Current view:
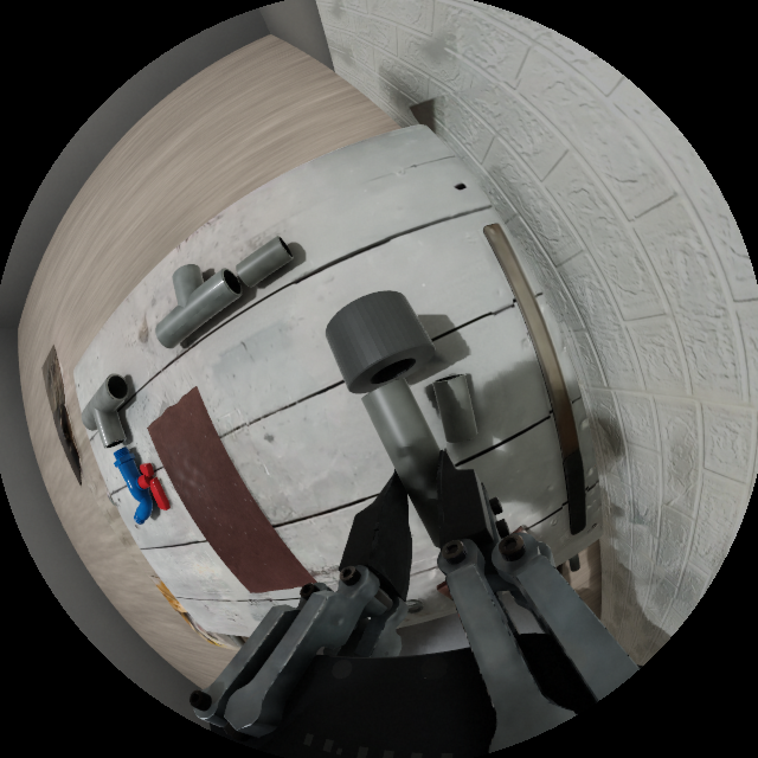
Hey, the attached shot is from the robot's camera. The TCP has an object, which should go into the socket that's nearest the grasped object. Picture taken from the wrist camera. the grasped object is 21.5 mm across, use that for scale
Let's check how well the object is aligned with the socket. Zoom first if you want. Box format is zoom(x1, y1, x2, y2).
zoom(280, 300, 540, 560)
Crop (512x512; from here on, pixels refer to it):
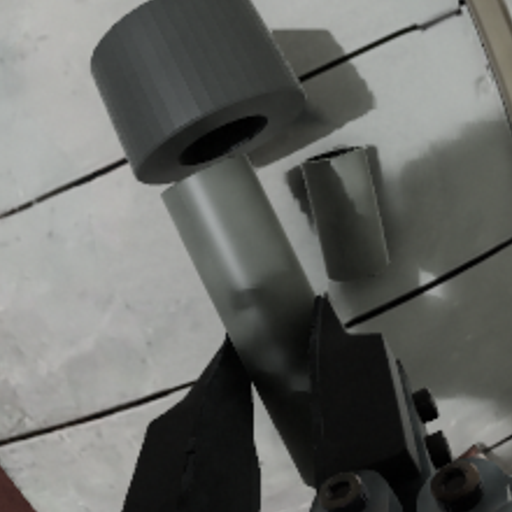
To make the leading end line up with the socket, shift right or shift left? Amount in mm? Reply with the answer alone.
right, 7.5 mm
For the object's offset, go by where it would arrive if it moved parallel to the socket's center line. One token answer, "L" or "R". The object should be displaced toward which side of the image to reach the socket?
R
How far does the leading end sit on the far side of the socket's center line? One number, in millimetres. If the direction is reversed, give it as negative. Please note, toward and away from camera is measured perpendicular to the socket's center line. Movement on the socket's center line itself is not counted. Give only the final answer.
-3.6
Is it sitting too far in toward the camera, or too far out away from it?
Too far in toward the camera
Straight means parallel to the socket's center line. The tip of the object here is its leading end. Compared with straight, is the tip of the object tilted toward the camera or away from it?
The tip is tilted 7.0° toward the camera.
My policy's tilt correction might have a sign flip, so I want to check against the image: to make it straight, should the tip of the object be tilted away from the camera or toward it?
The tip should be tilted away from the camera.
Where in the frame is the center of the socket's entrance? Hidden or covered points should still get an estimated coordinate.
[223, 141]
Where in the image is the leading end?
[203, 174]
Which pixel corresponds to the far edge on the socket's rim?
[227, 153]
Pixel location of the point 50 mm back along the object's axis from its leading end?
[299, 370]
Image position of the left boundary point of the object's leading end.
[160, 195]
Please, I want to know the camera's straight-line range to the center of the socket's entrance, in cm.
12.4 cm
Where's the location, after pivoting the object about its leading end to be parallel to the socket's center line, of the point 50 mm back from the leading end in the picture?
[299, 377]
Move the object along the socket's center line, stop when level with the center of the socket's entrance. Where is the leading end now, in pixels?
[192, 151]
